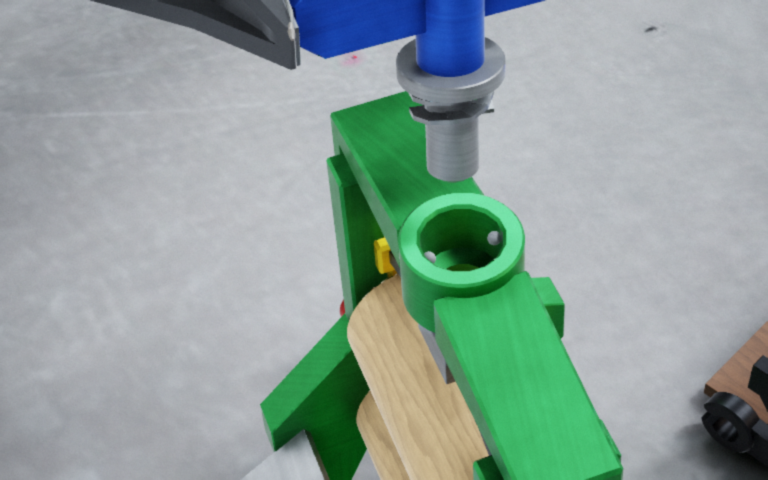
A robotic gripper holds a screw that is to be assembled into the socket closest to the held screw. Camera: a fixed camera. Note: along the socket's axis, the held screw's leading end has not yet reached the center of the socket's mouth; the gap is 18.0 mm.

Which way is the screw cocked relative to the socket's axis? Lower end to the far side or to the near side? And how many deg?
11° to the near side
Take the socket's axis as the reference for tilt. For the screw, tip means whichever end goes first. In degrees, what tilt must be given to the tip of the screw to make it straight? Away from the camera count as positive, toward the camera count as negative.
+11°
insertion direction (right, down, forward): [0.06, 0.66, 0.75]
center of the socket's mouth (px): [461, 237]
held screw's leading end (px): [453, 171]
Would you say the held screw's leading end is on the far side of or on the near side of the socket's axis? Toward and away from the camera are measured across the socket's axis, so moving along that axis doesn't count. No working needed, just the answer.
far side
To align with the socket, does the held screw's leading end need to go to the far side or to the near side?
near side
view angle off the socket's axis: 41°
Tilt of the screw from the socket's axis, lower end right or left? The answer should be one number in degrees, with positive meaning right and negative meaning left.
-1
